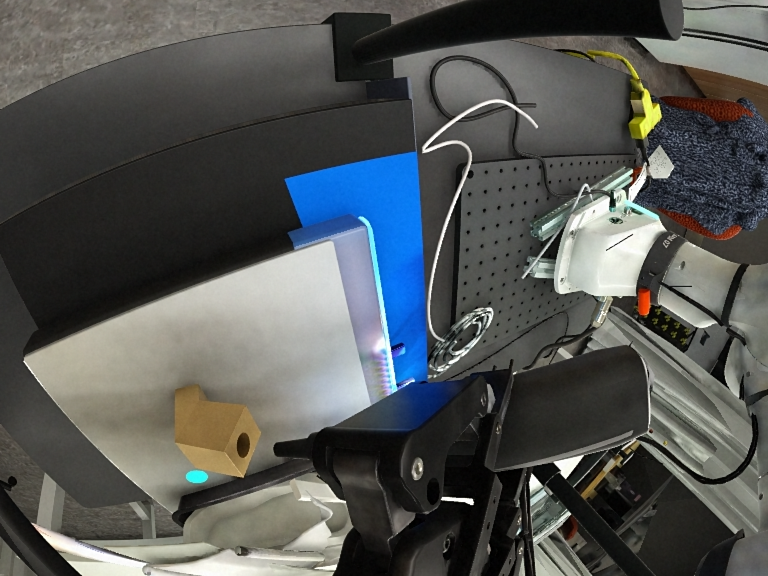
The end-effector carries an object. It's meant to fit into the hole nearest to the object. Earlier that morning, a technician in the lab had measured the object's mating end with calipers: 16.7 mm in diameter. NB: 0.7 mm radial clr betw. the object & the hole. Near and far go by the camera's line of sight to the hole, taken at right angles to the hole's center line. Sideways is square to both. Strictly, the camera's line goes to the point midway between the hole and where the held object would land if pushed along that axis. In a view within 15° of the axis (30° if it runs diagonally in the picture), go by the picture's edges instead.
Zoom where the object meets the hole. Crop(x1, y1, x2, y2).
crop(200, 380, 330, 510)
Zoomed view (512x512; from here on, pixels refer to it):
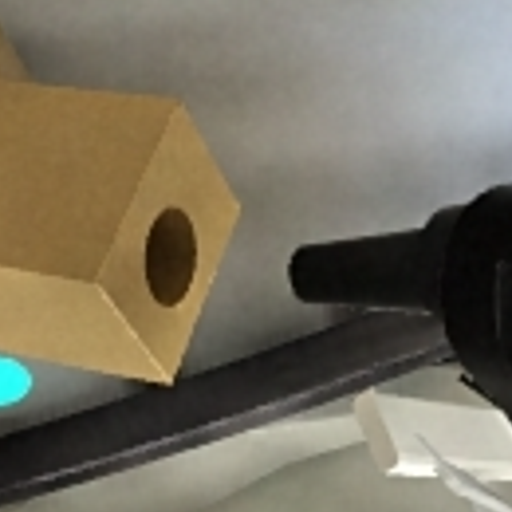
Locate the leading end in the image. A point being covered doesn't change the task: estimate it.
[308, 274]
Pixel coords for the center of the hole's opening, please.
[171, 257]
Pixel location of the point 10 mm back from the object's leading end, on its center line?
[355, 273]
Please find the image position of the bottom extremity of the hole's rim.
[167, 307]
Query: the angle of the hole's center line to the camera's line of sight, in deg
60
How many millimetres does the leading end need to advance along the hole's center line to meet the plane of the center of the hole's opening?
29 mm
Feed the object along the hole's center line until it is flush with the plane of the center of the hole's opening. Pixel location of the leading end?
[160, 256]
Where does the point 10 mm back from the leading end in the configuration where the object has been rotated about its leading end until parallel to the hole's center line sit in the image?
[363, 280]
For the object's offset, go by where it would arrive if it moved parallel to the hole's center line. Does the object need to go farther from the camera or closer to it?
Farther from the camera, by 4 mm.
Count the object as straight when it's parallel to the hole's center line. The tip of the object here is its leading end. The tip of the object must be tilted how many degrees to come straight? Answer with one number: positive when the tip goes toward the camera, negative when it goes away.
+16°
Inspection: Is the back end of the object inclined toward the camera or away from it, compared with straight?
The back end is inclined 16° toward the camera.
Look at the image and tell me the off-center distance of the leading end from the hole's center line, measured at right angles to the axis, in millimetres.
4
